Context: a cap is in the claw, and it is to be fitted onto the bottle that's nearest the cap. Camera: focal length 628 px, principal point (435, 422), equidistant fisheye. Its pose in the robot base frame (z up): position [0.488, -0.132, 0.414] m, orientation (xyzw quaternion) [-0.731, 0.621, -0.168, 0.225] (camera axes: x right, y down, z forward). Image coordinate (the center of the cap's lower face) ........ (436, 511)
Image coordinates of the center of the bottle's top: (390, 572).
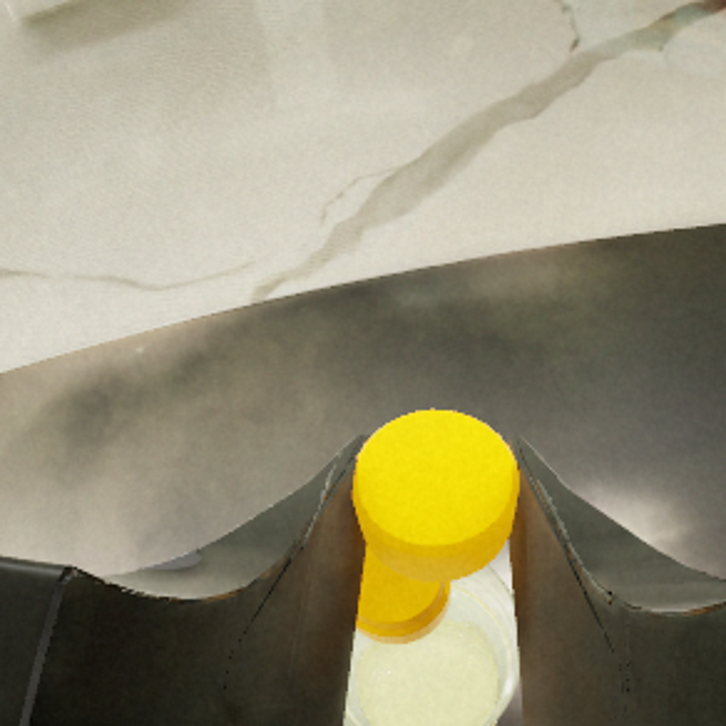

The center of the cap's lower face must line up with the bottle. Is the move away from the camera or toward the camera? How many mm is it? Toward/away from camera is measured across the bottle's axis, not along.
0.6 mm toward

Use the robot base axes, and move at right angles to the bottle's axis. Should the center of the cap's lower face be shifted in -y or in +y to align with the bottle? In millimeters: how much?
12.2 mm +y

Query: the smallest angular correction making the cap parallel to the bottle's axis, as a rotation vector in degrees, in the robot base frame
[0, -2, 0]
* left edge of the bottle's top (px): (338, 581)
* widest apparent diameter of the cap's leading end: 153 px
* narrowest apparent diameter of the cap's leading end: 136 px
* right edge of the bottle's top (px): (442, 562)
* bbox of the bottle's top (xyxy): [339, 525, 442, 622]
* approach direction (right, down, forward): [0.03, 0.54, 0.84]
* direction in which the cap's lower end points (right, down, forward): [0.02, 0.57, 0.82]
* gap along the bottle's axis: 31.2 mm
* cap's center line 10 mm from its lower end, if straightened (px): (434, 490)
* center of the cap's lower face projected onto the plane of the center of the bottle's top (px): (440, 560)
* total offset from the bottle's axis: 13.3 mm
